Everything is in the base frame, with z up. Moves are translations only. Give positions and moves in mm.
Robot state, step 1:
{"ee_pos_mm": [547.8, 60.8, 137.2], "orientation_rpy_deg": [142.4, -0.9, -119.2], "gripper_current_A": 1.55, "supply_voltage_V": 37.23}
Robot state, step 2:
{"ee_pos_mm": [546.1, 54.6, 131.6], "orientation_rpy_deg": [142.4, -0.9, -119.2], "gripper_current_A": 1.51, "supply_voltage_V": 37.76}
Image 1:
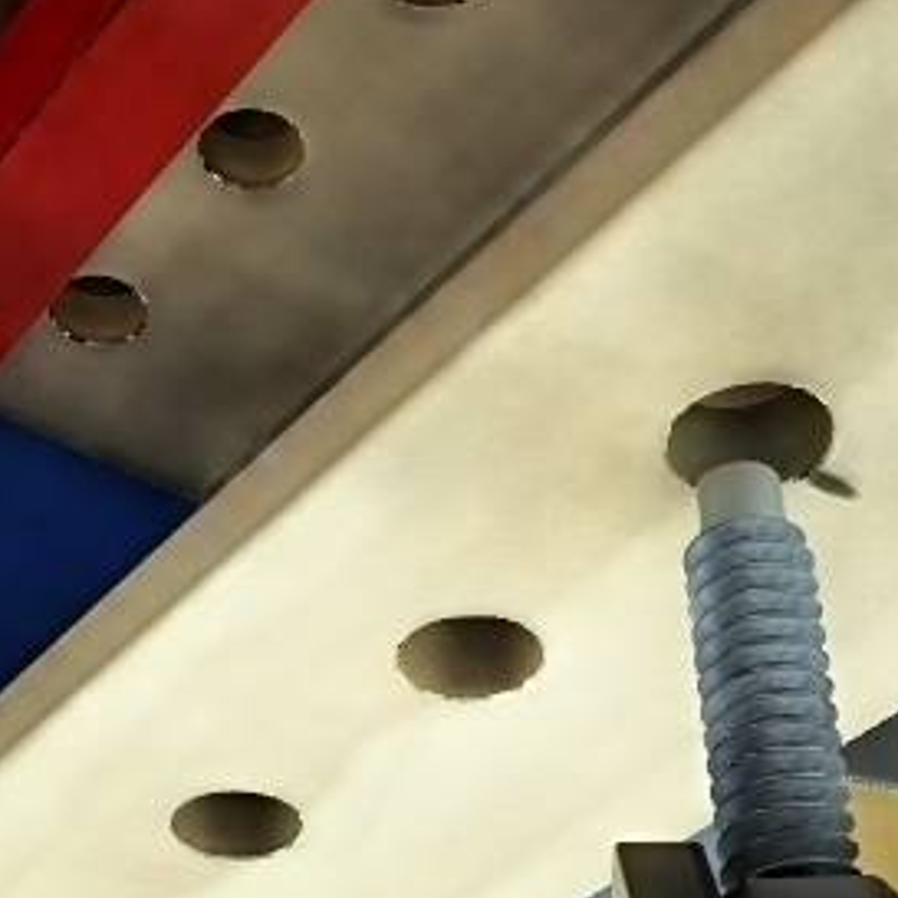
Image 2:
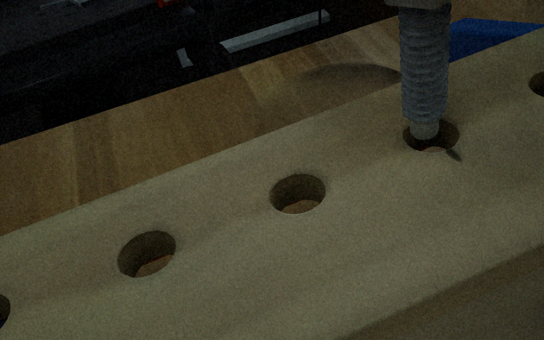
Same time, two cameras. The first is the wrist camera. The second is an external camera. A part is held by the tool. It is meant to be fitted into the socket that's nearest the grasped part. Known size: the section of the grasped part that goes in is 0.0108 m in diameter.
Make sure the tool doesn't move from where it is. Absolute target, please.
[546.1, 54.6, 131.6]
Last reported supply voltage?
37.76 V
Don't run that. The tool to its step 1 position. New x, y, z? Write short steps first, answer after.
Now at [546.1, 54.6, 131.6]
Move by [1.7, 6.2, 5.6]
x: 546.1 + 1.7 = 547.8
y: 54.6 + 6.2 = 60.8
z: 131.6 + 5.6 = 137.2
Answer: [547.8, 60.8, 137.2]
